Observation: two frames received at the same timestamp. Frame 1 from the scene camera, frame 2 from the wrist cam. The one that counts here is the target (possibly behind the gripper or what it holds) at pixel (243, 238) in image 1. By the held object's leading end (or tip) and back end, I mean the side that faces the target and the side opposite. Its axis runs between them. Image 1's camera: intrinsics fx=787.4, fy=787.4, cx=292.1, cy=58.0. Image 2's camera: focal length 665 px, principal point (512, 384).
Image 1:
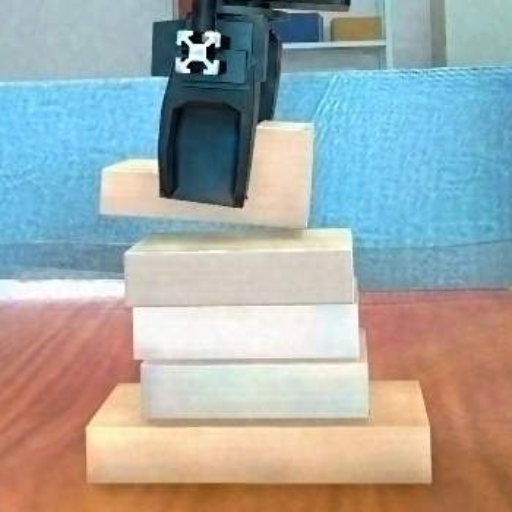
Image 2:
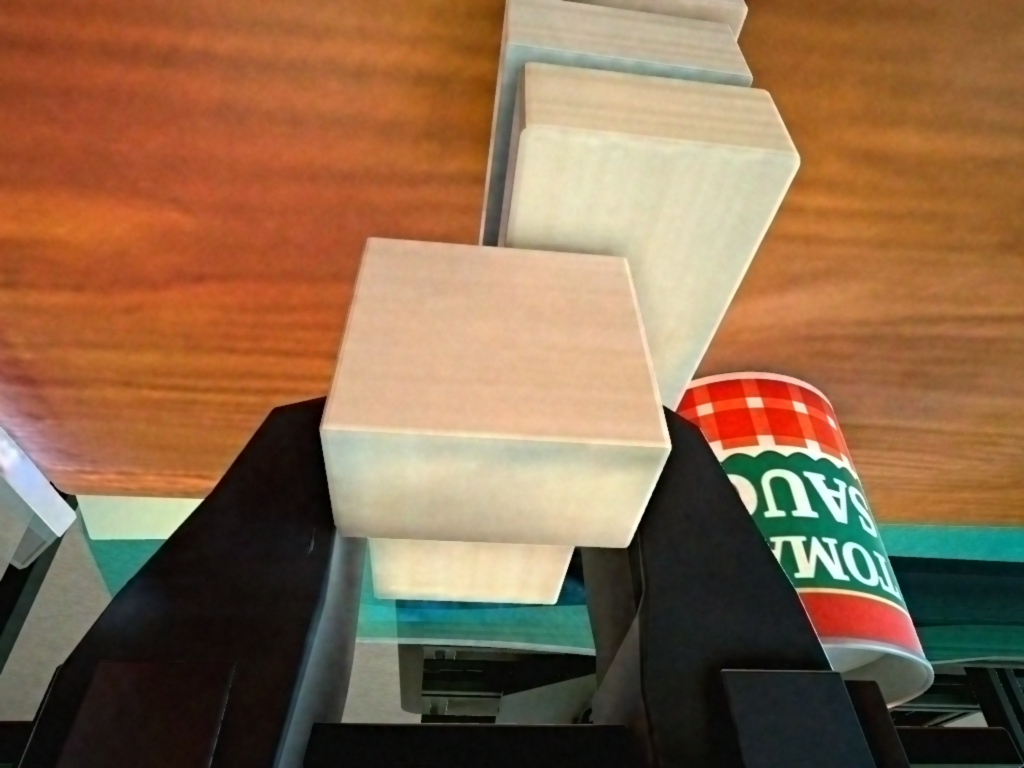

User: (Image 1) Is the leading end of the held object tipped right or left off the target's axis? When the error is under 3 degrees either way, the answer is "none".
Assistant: Left

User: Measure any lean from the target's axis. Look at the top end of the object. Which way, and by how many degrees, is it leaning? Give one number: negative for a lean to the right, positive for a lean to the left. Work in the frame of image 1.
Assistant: -5°

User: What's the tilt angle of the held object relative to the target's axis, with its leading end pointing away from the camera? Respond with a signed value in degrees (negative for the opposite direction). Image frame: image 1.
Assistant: +1

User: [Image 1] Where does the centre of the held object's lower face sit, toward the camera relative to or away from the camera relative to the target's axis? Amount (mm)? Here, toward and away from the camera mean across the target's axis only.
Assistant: Away, 17 mm

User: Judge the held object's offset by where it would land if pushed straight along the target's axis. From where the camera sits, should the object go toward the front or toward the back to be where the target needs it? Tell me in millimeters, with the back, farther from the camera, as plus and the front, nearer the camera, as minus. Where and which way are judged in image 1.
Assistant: -17 mm

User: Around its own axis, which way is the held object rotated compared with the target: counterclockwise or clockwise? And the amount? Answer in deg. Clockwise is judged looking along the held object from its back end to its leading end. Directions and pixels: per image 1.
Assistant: Counterclockwise, 1 degree

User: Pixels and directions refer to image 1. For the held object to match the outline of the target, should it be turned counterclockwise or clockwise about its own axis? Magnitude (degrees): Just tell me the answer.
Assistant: Clockwise, 1 degree

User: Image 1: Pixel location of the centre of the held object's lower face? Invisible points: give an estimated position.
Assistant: (209, 212)

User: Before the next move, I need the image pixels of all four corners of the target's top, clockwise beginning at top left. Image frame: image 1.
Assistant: (121, 252), (149, 230), (352, 226), (353, 248)

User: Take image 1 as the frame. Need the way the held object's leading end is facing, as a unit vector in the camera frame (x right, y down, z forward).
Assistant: [-0.06, 1.00, -0.02]

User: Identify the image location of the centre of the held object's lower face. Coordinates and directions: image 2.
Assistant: (480, 419)

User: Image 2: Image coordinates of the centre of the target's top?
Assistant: (601, 346)

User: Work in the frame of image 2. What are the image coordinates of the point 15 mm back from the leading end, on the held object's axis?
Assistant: (478, 507)

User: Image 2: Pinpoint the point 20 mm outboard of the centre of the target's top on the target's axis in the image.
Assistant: (616, 471)

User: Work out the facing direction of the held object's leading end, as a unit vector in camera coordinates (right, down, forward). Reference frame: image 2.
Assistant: [-0.02, -0.72, 0.70]

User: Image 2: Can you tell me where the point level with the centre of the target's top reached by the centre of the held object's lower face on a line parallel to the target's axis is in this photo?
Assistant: (481, 393)

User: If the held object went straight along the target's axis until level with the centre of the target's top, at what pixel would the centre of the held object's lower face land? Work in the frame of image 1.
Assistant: (210, 229)
